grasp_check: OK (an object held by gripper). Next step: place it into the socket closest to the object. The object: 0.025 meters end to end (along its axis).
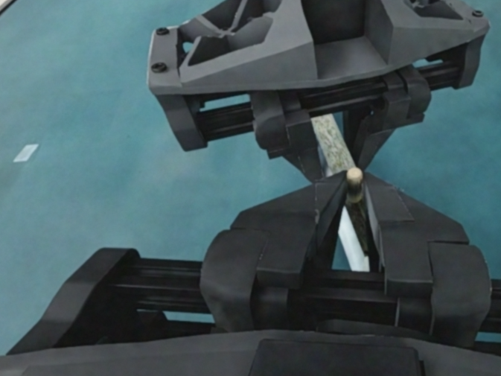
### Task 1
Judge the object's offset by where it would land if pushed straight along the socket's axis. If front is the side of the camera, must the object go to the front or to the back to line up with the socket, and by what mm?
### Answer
To the back, 2.3 mm.
